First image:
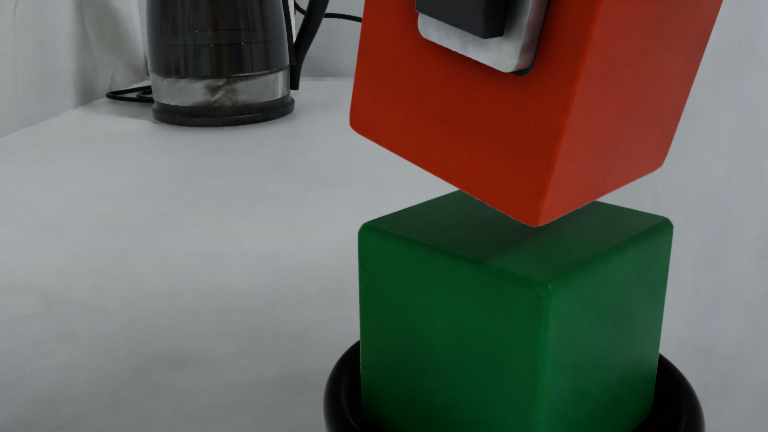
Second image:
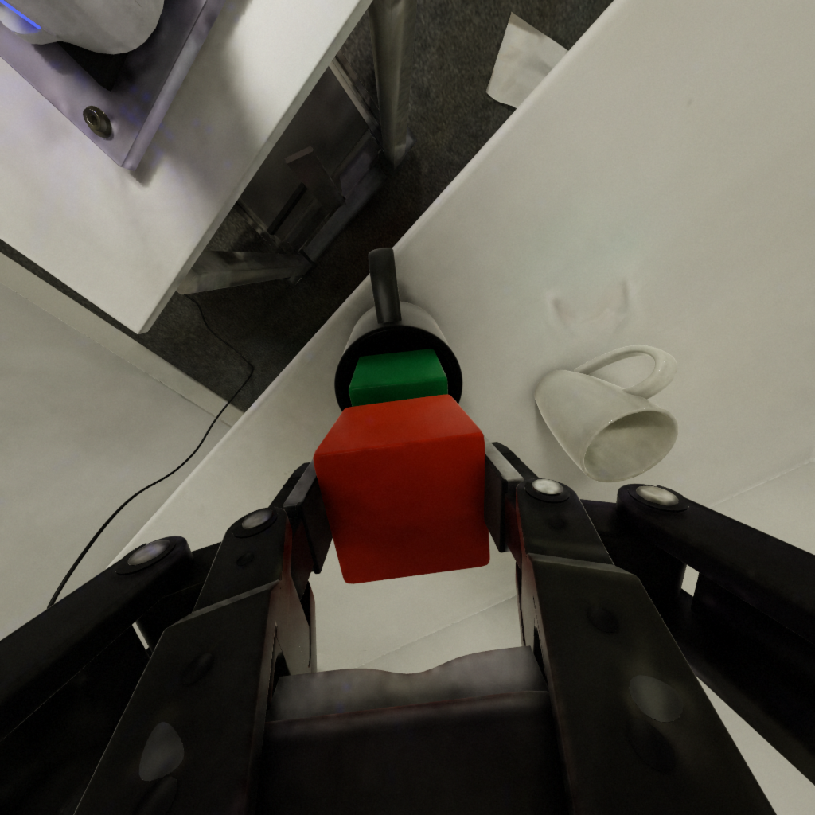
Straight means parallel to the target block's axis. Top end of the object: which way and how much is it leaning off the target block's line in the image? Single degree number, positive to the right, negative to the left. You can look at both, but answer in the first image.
10.6°
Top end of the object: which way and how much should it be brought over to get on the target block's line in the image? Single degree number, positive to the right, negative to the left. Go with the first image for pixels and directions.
-10.6°
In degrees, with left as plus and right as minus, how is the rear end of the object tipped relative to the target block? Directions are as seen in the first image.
-10.6°
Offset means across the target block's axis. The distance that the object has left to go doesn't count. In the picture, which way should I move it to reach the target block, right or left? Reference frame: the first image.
right
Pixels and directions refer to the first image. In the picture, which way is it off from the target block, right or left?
left
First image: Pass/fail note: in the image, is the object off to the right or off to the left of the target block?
Off to the left
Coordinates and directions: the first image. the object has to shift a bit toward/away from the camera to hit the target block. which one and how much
toward, 2 mm
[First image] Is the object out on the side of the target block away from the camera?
Yes
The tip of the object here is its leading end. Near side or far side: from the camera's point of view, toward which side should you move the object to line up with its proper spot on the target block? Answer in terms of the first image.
Near side
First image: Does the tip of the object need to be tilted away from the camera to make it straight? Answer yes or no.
no
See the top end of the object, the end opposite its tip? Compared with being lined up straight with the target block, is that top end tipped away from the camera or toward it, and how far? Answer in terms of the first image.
Toward the camera, 8.6 degrees.
